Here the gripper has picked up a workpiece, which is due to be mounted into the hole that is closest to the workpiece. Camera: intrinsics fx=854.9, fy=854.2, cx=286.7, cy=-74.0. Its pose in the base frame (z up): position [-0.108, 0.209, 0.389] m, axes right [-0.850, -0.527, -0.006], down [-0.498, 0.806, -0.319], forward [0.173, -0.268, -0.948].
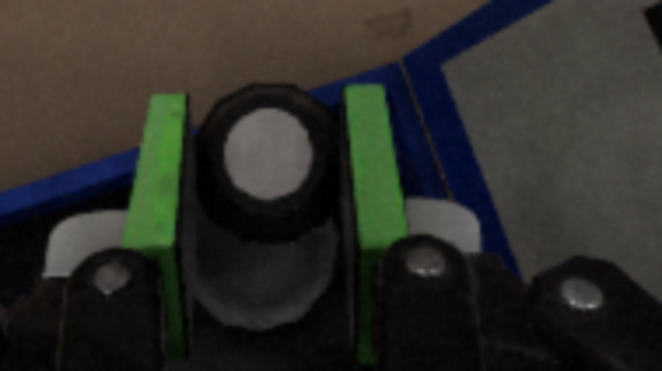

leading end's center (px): (271, 169)
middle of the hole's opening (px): (257, 242)
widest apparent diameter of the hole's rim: 140 px
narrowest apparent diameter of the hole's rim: 130 px
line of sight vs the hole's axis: 3 degrees
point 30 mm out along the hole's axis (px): (252, 247)
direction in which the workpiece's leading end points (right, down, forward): [0.00, 0.38, 0.93]
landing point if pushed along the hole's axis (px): (275, 178)
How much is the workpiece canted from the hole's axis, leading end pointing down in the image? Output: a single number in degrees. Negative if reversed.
3
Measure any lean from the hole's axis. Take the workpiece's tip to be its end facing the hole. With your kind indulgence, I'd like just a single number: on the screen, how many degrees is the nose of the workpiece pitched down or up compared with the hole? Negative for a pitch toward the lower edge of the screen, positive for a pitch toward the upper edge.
-3°
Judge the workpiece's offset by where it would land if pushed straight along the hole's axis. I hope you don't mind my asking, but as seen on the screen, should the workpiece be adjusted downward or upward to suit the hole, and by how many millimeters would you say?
Downward, 14.8 mm
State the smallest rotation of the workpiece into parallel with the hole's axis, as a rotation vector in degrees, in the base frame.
[-3, -2, 0]
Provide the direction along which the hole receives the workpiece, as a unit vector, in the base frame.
[0.00, 0.00, -1.00]
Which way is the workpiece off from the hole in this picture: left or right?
right
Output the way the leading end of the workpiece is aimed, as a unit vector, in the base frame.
[-0.03, 0.05, -1.00]
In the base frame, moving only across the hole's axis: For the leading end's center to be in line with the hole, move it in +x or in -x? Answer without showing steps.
-x
